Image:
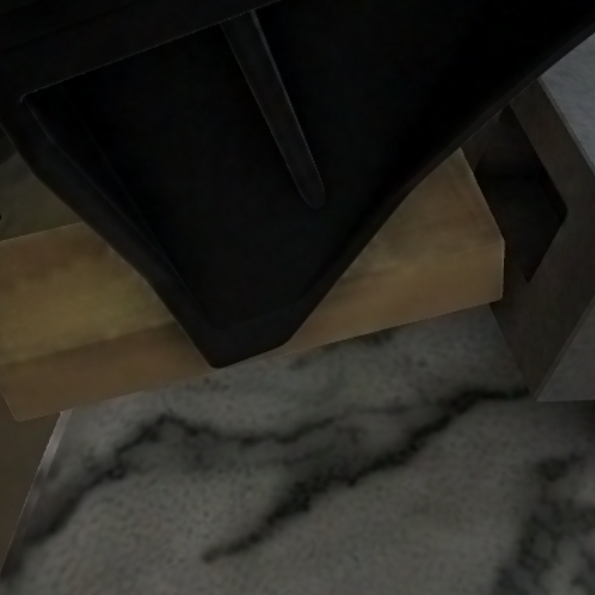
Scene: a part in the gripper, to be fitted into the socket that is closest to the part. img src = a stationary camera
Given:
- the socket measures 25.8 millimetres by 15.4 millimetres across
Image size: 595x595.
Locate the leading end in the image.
[479, 215]

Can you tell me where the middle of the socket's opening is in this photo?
[517, 191]

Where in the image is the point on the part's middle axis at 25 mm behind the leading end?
[325, 253]

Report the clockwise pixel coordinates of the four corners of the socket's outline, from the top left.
[507, 100], [569, 211], [528, 285], [472, 174]

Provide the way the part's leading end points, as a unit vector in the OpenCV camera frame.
[0.96, -0.24, 0.13]

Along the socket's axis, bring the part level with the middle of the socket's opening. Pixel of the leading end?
[502, 216]

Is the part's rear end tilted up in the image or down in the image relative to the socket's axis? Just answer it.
down

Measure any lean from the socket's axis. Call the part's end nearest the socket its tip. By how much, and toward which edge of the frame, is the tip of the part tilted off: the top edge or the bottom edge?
16° toward the top edge

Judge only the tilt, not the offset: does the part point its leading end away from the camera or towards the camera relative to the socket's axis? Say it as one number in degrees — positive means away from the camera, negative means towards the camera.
-15

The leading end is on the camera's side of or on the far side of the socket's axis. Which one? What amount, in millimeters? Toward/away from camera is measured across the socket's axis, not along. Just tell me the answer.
4 mm to the far side

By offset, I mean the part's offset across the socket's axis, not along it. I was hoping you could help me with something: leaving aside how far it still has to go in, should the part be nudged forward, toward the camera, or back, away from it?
forward

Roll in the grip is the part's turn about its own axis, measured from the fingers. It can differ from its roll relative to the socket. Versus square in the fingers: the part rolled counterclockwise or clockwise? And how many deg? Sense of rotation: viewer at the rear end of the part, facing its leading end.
1 deg clockwise

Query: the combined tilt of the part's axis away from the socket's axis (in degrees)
22
